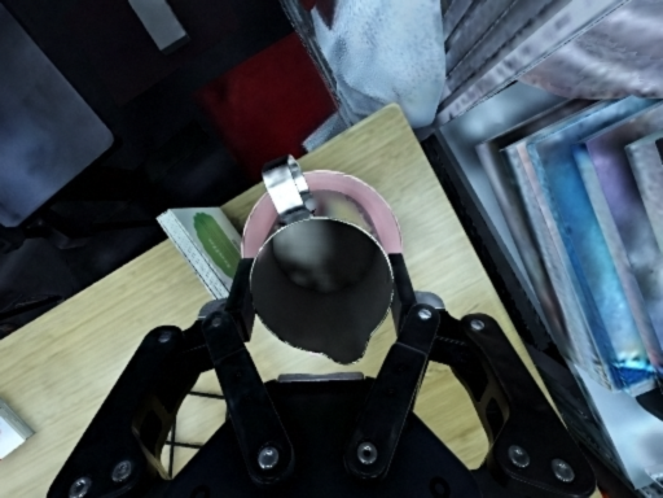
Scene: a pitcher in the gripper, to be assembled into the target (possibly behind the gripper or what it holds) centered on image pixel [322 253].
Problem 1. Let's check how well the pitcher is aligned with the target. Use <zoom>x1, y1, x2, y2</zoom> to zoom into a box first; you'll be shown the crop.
<zoom>150, 10, 510, 370</zoom>
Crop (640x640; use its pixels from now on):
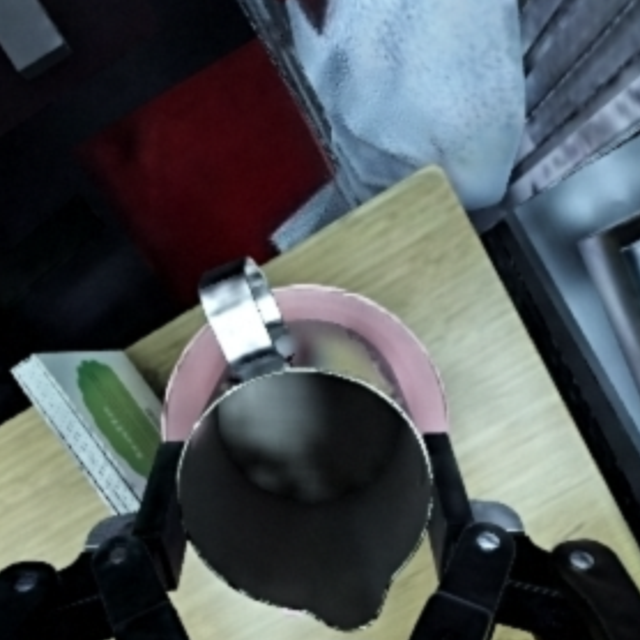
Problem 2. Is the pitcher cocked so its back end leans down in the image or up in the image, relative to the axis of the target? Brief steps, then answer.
Leading end at (309, 415)
50 mm back along its center line: (307, 455)
If it were straight, that would be at (304, 435)
The difference has a component of 20.8 px down in the image
At about 3.07 px/mm, that's 20.8 / 3.07 = 6.8 mm
Its back end leans asin(6.8 / 50) = 8° that way, so its leading end points up in the image
Answer: down
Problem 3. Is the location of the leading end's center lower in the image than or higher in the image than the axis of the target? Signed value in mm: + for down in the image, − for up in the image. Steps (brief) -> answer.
Leading end at (309, 415), target at (306, 432)
Gap along the axis ≈ 13.1 mm
Pushed straight in, it lands at (310, 411)
Its miss has a component of 21.4 px up in the image
Scale that way ≈ 2.3 px/mm
Offset = 21.4 / 2.3 = 9.3 mm
Answer: -9.3
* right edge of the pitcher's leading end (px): (404, 415)
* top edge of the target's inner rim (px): (305, 288)
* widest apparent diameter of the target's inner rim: 281 px
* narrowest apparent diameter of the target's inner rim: 276 px
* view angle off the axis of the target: 9°
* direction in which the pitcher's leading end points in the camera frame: [-0.01, -0.28, 0.96]
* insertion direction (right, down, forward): [0.01, -0.14, 0.99]
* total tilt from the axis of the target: 8°
